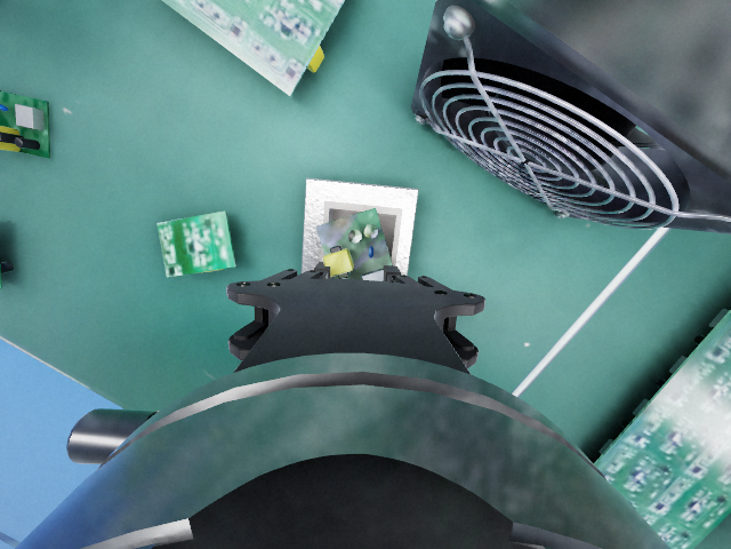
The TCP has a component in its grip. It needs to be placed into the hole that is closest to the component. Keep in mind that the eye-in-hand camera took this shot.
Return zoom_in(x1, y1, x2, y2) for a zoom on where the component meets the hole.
zoom_in(290, 140, 460, 310)
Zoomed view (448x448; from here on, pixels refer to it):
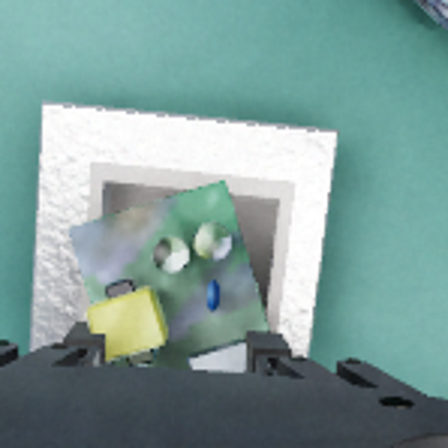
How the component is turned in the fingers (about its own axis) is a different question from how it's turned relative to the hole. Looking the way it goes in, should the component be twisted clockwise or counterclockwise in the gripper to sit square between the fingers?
It should be twisted clockwise in the gripper.
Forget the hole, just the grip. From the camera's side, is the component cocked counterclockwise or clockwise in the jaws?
counterclockwise
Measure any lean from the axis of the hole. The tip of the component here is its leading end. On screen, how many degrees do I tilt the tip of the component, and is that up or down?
6°, up
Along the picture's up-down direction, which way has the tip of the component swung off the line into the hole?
Downward
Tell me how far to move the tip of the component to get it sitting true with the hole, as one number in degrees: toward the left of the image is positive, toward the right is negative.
-5°
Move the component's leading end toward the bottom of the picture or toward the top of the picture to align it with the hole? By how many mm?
0.0 mm
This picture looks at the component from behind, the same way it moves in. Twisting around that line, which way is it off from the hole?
Counterclockwise.
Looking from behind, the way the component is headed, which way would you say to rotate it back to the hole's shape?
Clockwise.
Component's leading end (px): (178, 309)
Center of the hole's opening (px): (180, 303)
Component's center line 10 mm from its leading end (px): (178, 312)
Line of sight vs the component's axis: 4 degrees
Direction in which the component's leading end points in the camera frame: [-0.02, -0.12, 0.99]
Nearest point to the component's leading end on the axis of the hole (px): (177, 308)
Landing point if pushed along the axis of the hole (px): (181, 303)
